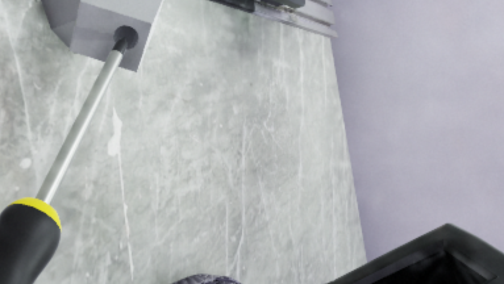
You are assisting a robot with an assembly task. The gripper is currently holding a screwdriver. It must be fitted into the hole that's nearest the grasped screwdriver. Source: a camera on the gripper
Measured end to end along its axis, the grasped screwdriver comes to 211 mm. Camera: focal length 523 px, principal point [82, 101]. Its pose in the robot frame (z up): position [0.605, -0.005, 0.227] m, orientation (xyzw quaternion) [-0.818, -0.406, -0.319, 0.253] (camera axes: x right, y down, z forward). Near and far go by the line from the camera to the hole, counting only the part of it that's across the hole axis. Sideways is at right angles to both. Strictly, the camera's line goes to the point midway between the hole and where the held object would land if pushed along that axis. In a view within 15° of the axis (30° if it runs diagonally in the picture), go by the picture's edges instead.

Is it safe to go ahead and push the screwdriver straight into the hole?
No. Tilt the screwdriver's back end 15 degrees closer to the camera, pivoting on its leading end. Then push it straight in.
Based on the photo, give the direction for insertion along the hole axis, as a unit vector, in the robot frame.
[0.00, 0.95, -0.31]
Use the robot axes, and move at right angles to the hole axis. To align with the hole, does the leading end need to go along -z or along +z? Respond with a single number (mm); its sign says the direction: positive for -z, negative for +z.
0
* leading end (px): [124, 37]
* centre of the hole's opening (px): [126, 37]
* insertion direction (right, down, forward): [0.26, -0.47, 0.85]
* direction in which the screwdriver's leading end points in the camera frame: [0.33, -0.65, 0.68]
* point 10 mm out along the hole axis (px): [121, 45]
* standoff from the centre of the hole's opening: 1 mm
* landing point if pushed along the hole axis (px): [125, 37]
